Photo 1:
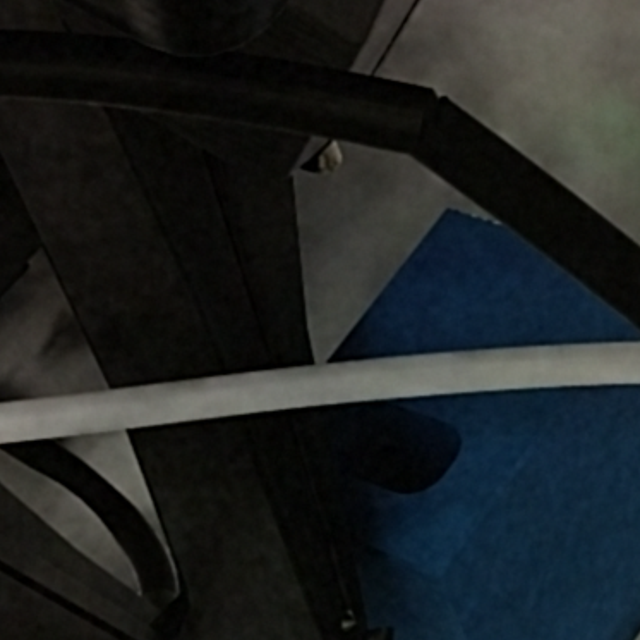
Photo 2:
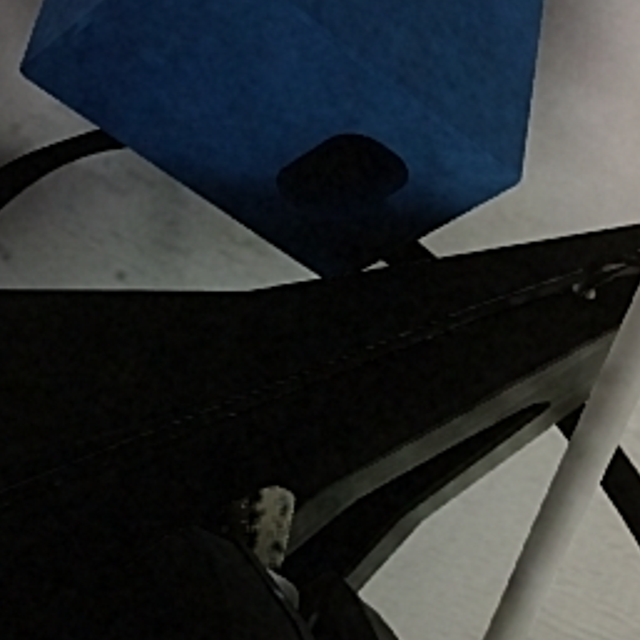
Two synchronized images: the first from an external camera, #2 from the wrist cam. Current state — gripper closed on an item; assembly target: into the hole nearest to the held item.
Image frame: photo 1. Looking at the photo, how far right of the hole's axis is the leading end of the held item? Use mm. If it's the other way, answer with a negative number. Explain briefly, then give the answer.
Leading end at [297, 154], hole at [394, 447]
Gap along the axis ≈ 32.4 mm
Pushed straight in, it lands at [419, 427]
Its miss has a component of 30.8 px right
Scale that way ≈ 12.25 px/mm
Offset = 30.8 / 12.25 = 2.5 mm
Final answer: 2.5
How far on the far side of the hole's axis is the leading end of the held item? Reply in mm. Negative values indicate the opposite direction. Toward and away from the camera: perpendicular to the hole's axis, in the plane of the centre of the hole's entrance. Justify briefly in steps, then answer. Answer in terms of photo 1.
Photo 1: leading end at [297, 154], hole at [394, 447]
Photo 2: leading end at [251, 506], hole at [341, 178]
Let g be the gap along the axis, d the offset away from photo 1's camera, and s the offset to the right in photo 1
s ≈ 2.5 mm
In photo 1 it looks 23.1 mm out along the axis: 0.69 g + 0.72 d = 23.1
In photo 2 it looks -1.7 mm across the axis (right is positive): -0.95 d - 0.32 s = -1.7
Solving: g = 32.5 mm, d = 0.9 mm
Final answer: 0.9
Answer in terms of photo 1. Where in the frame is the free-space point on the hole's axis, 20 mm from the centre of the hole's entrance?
[320, 285]
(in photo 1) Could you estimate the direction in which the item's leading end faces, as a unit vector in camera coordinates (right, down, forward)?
[0.26, 0.62, 0.74]
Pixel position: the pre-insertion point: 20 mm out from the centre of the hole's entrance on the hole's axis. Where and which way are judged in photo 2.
[300, 381]
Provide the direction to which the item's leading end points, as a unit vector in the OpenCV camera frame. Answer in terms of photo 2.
[0.17, -0.80, 0.57]
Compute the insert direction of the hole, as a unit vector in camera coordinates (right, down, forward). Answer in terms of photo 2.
[0.16, -0.81, 0.57]
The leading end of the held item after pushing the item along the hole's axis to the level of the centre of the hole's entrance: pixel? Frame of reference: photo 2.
[324, 157]
